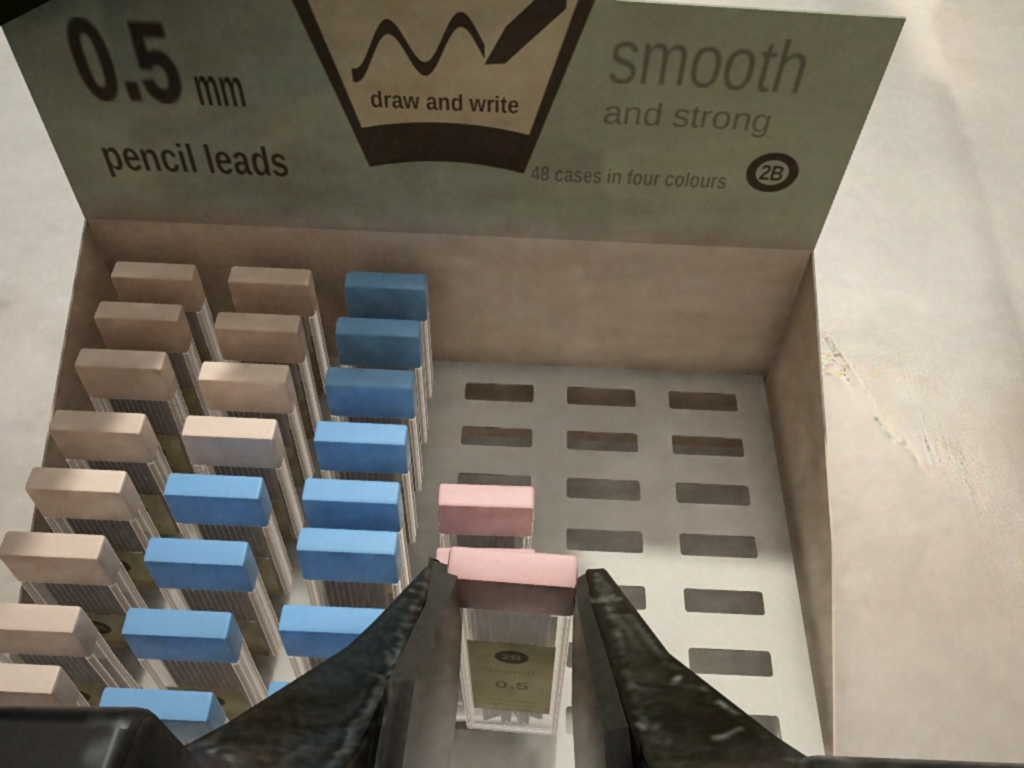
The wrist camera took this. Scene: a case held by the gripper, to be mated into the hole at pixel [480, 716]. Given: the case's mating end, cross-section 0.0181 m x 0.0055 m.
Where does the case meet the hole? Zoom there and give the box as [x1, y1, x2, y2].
[360, 468, 660, 768]
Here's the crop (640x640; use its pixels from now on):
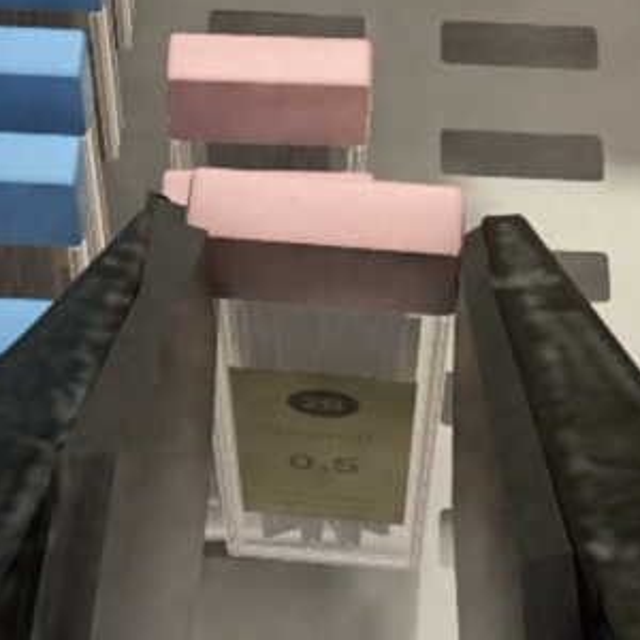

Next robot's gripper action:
Tilt the case's tail end 4 degrees further from the camera, pivoting on its bottom. Twist it 3 degrees anticlockwise, as seen from its tail end. Shift the case 6 mm to the left and 2 mm further from the camera. Then push it straight in.

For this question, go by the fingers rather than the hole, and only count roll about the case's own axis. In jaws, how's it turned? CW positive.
+3°

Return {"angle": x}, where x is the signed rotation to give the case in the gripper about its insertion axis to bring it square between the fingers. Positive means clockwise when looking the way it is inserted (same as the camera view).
{"angle": -3}
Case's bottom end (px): (325, 536)
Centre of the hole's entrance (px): (257, 529)
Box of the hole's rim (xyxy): [163, 496, 350, 563]
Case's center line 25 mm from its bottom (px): (326, 449)
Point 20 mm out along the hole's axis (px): (257, 445)
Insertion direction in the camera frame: [-0.03, 0.63, 0.78]
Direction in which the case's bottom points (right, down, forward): [0.00, 0.57, 0.82]
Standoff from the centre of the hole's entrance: 3 mm
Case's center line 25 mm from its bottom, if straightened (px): (333, 428)
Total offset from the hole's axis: 7 mm
